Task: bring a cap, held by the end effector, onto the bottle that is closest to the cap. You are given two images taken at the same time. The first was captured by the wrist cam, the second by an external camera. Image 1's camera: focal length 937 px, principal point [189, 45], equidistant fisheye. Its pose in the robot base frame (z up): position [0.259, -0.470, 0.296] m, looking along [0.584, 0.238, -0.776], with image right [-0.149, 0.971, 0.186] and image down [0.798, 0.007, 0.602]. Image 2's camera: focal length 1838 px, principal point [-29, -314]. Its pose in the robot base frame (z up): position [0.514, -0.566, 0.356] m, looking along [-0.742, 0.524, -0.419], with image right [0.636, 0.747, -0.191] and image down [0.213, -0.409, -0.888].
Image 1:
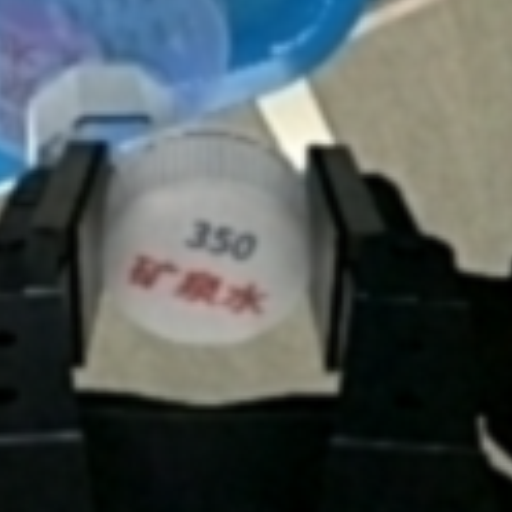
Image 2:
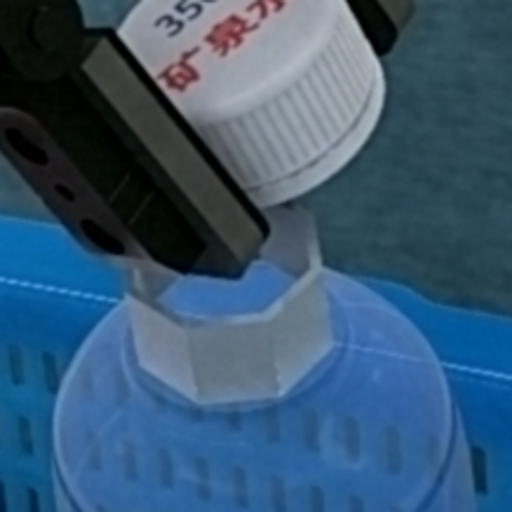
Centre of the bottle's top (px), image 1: [109, 171]
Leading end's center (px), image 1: [206, 206]
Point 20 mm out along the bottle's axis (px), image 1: [125, 260]
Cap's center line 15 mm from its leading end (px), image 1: [206, 264]
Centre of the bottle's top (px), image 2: [220, 251]
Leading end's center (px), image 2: [267, 116]
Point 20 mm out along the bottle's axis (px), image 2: [198, 132]
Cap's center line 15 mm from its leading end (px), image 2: [222, 36]
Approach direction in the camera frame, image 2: [0.19, 0.89, 0.42]
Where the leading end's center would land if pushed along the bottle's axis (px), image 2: [278, 182]
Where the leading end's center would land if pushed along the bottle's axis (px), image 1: [193, 158]
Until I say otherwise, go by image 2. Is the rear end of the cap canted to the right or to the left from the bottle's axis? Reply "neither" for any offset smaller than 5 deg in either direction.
Left
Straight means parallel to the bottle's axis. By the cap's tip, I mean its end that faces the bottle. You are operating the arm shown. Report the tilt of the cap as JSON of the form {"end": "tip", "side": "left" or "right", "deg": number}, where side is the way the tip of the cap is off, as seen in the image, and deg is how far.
{"end": "tip", "side": "right", "deg": 16}
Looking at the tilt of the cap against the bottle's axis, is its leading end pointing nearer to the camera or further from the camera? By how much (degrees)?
Further, 1 deg
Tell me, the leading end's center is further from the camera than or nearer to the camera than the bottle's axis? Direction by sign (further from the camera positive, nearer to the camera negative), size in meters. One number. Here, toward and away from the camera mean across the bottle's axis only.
0.012
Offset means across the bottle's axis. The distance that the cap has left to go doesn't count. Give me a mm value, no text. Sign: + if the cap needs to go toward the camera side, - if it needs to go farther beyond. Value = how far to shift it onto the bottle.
12
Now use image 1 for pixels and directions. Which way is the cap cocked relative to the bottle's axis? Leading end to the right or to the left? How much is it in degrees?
Right, 10 deg
